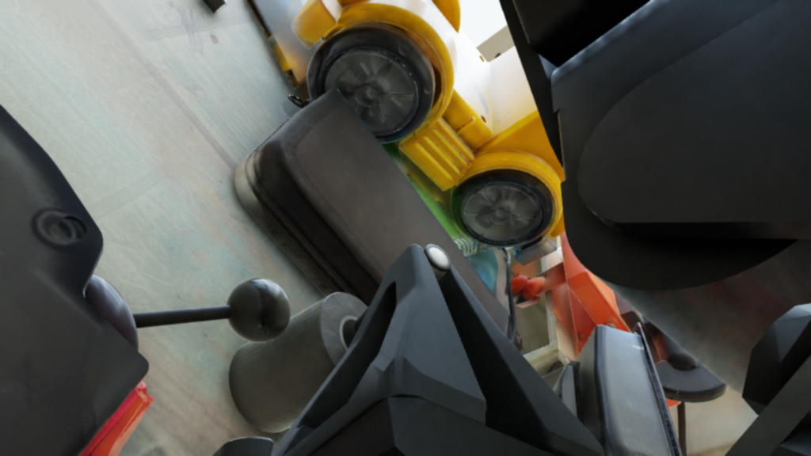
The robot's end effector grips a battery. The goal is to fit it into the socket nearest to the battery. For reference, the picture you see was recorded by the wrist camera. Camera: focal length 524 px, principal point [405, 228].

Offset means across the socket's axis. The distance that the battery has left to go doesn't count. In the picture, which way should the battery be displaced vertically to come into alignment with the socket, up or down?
Down
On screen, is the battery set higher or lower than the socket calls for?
higher
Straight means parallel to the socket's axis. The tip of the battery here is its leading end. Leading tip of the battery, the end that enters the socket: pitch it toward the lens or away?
Toward the lens
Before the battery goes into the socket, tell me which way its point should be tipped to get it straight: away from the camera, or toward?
Toward
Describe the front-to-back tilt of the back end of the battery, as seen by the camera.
Leaning toward the camera
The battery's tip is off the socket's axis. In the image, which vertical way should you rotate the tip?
Up
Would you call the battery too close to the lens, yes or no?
No
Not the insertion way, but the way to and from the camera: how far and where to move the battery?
3.7 mm closer to the camera
